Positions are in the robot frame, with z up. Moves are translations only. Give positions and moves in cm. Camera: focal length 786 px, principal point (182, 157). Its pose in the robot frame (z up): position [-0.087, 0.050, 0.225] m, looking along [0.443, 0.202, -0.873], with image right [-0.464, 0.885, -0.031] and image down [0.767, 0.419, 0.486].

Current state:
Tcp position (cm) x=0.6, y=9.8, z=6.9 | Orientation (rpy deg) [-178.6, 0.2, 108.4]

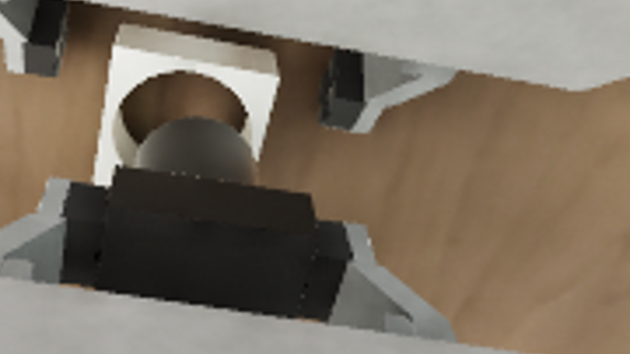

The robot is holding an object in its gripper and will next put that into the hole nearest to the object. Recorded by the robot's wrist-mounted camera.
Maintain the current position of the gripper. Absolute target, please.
x=0.6, y=9.8, z=6.9

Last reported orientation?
[-178.6, 0.2, 108.4]

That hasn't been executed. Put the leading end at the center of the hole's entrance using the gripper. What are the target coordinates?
x=-0.1, y=9.0, z=6.6
